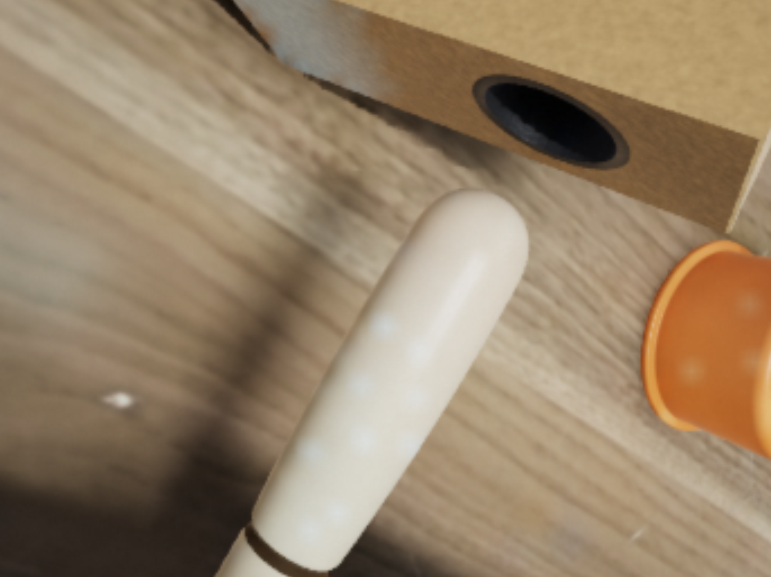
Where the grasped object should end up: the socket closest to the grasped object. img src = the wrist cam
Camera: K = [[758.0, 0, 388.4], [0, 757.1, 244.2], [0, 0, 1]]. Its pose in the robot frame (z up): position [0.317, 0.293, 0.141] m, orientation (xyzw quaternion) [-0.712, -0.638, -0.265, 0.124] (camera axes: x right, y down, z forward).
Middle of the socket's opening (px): [548, 124]
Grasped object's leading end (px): [499, 196]
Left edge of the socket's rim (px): [484, 93]
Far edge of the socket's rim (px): [537, 146]
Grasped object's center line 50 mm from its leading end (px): [311, 510]
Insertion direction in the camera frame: [0.47, -0.87, 0.14]
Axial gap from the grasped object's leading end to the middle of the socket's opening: 14.5 mm
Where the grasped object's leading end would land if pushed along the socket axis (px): [546, 107]

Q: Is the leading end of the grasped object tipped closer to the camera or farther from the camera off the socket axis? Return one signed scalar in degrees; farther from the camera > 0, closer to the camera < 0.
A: -8

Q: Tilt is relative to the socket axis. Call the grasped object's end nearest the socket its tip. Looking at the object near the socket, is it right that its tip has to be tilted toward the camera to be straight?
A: No

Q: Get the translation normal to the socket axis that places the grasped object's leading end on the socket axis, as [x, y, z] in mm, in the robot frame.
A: [2.8, 3.7, -3.4]

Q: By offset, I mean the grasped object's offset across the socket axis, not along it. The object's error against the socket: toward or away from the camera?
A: Toward

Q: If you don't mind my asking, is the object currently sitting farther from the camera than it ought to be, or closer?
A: closer

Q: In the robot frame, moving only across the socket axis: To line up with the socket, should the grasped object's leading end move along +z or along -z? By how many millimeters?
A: -z, 3.4 mm

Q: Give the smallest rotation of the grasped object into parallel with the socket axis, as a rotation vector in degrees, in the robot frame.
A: [-5, -6, -3]

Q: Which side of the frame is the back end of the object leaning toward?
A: Left
